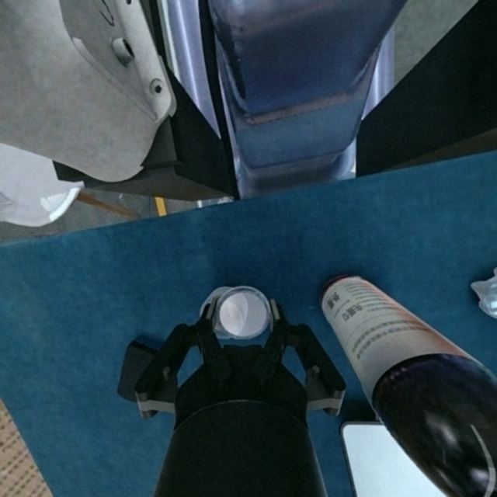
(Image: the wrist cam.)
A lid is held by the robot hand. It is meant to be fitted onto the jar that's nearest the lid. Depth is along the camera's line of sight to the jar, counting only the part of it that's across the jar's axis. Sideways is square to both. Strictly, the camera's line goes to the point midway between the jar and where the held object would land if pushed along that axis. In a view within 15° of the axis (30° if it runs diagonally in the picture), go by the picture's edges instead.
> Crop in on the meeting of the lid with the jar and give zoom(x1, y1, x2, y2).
zoom(170, 230, 310, 370)
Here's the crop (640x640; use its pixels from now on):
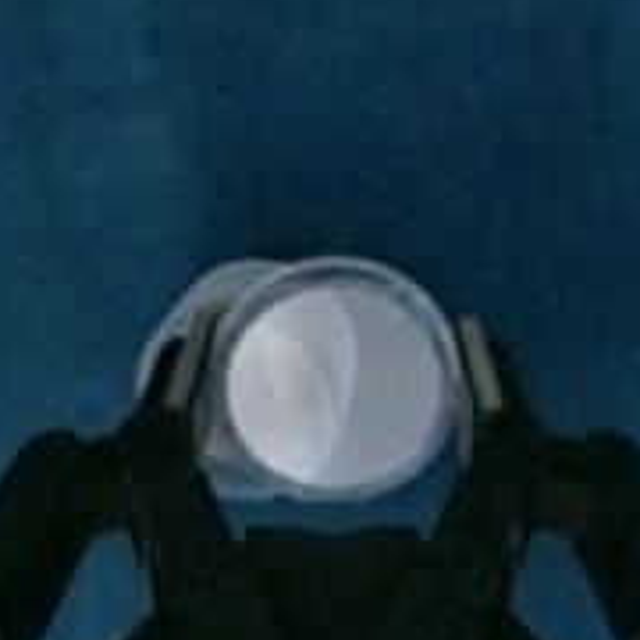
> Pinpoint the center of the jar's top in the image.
(233, 413)
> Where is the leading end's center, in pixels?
(334, 374)
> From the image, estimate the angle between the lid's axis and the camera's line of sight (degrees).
29 degrees
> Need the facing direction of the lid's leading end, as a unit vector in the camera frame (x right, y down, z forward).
[-0.03, -0.14, 0.99]
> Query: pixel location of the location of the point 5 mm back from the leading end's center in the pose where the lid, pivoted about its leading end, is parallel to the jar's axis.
(331, 385)
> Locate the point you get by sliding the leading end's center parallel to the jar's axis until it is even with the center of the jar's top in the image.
(340, 353)
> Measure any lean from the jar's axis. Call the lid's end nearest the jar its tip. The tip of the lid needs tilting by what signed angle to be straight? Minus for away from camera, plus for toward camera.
+7°
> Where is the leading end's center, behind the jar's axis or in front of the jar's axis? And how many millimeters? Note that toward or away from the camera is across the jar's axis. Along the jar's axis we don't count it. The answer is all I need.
In front, 29.8 mm
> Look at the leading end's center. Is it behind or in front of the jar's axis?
In front
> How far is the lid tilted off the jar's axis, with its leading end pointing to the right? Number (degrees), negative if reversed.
-7
